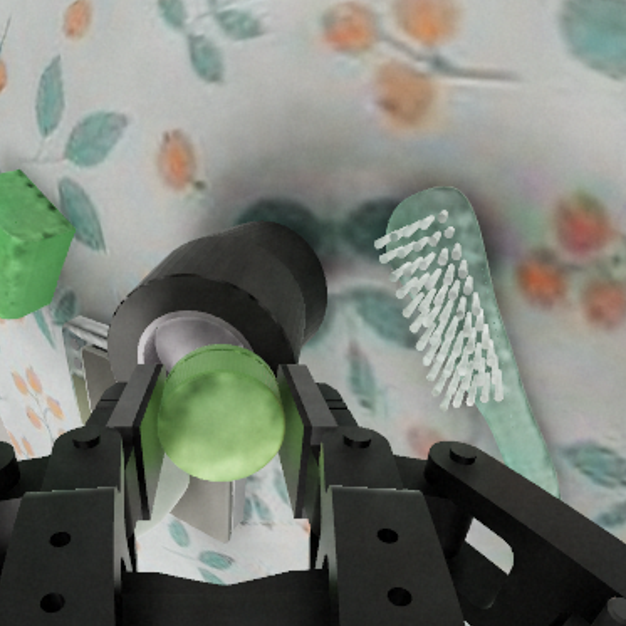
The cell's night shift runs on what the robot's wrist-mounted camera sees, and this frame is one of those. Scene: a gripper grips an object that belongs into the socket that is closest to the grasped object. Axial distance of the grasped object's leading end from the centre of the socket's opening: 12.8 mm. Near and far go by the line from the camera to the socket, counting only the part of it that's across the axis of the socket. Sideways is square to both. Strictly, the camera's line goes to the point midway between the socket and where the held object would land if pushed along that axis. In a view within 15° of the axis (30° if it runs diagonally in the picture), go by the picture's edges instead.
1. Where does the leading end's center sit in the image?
[221, 398]
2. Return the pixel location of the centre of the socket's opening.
[196, 367]
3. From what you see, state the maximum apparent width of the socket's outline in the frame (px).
113 px
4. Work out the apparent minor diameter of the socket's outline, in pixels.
90 px
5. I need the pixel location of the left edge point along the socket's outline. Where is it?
[144, 344]
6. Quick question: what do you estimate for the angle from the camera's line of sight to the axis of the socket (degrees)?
38 deg
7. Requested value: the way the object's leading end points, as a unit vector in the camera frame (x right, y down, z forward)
[-0.11, -0.48, 0.87]
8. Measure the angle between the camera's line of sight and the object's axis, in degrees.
26 deg
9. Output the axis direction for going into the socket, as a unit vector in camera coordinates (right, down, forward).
[0.15, -0.63, 0.76]
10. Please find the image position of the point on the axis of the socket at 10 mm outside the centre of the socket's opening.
[185, 387]
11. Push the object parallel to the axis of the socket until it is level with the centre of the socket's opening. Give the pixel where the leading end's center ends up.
[231, 371]
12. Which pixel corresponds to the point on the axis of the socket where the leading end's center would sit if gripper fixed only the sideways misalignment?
[182, 393]
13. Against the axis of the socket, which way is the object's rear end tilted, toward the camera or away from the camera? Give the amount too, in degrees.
toward, 16 deg
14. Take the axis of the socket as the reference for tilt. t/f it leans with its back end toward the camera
true
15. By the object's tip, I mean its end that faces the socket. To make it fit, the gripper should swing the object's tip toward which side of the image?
Right
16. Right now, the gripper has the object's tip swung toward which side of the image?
Left
